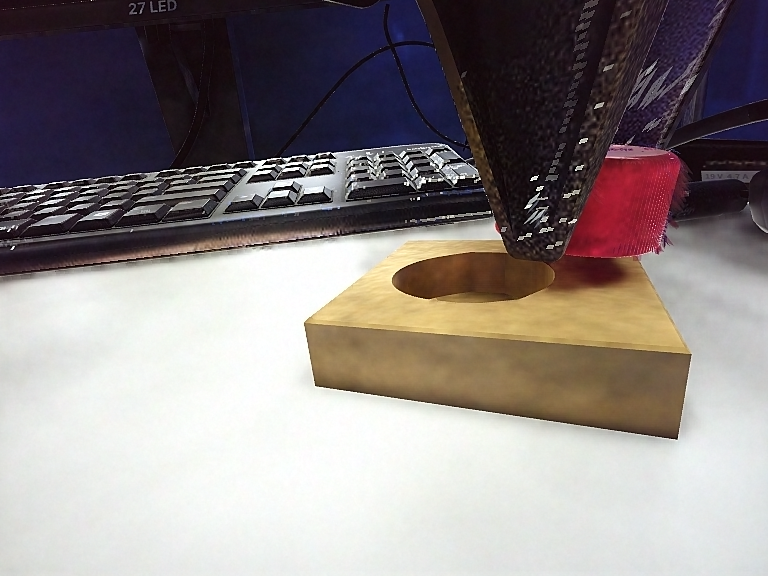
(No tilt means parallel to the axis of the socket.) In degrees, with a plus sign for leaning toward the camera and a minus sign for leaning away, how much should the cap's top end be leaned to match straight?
-2.6°

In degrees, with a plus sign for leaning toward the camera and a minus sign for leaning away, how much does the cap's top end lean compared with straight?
+2.6°

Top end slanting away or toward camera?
toward

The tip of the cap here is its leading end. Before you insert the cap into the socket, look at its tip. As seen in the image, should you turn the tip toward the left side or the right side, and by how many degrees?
The right side, 6.9 degrees

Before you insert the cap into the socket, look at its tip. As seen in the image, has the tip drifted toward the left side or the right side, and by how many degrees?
The left side, 6.9 degrees

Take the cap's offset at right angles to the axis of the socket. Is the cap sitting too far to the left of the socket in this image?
No
